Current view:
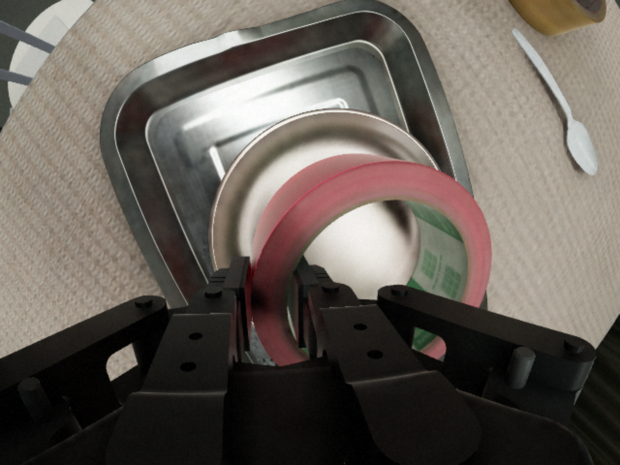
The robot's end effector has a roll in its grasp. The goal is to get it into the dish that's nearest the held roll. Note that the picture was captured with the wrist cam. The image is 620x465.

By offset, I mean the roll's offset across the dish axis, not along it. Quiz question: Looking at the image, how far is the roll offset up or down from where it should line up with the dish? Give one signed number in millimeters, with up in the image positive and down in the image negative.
-4.8 mm
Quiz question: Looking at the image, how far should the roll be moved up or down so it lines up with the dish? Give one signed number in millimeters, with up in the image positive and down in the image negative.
+4.8 mm
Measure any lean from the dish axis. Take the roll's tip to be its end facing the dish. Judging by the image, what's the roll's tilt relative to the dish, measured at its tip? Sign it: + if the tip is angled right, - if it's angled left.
-2°
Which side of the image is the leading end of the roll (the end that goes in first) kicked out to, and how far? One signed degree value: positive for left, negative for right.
2°
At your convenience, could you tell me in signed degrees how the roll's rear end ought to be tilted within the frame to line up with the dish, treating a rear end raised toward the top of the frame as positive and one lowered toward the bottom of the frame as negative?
+5°
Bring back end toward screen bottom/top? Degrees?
Toward screen top, 5°
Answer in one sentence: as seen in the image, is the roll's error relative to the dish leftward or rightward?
Its error is rightward.
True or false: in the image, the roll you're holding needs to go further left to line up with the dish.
True
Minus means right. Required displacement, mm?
4.5 mm
